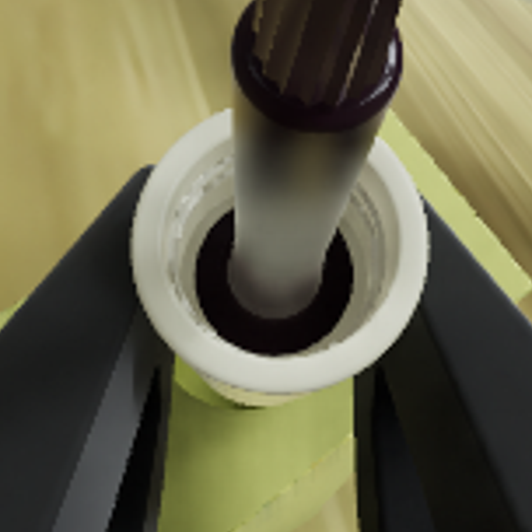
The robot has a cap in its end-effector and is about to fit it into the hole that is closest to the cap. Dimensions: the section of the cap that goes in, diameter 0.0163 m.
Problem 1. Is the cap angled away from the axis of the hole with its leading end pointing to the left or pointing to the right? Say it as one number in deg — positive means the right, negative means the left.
3.1

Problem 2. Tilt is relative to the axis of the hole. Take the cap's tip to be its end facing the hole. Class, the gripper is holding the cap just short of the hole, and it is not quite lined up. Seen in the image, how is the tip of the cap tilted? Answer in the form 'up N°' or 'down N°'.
up 5.8°

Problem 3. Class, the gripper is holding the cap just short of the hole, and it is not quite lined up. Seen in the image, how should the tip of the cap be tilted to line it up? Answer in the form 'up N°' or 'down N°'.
down 5.8°

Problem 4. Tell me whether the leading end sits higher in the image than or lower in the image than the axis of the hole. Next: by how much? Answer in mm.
lower, 2.8 mm

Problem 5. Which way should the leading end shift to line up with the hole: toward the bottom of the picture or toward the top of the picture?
up

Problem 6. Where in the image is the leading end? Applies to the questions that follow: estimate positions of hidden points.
(263, 324)

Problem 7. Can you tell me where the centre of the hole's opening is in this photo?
(244, 314)

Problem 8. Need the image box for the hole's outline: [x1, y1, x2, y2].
[152, 228, 332, 409]

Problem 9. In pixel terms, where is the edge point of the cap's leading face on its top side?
(266, 248)

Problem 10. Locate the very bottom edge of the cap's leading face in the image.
(260, 406)

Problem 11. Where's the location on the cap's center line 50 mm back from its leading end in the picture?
(292, 190)

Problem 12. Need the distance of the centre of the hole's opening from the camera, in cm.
9.5 cm

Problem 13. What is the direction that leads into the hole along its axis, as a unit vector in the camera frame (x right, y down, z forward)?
[-0.15, 0.47, 0.87]

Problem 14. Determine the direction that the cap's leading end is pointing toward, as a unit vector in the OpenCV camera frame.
[-0.10, 0.38, 0.92]

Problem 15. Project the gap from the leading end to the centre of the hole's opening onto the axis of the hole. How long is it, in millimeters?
Hard to tell from nearly end-on: about 2 to 13 mm. A side view would help.

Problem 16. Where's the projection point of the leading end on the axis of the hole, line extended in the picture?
(249, 296)
